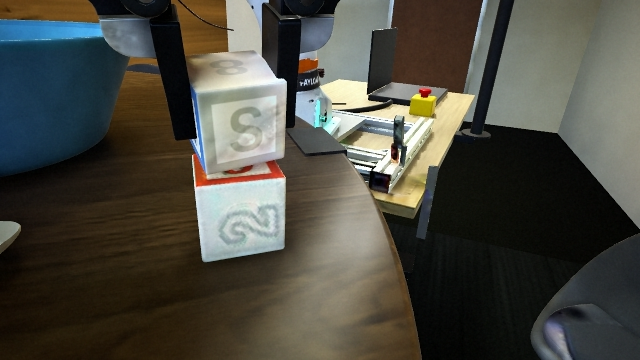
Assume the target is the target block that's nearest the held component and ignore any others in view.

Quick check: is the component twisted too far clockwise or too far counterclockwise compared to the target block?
counterclockwise
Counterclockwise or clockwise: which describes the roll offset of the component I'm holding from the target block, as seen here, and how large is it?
Counterclockwise, 10°.
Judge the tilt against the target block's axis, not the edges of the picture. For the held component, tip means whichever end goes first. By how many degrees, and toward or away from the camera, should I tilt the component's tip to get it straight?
14 degrees, toward the camera.
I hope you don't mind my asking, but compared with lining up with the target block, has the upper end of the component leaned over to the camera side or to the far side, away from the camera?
Camera side
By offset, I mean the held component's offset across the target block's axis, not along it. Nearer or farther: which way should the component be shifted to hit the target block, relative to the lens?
Nearer
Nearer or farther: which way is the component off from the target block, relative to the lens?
Farther
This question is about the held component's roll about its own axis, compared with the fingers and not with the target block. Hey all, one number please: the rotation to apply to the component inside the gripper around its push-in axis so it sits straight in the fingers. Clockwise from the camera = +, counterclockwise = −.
8°
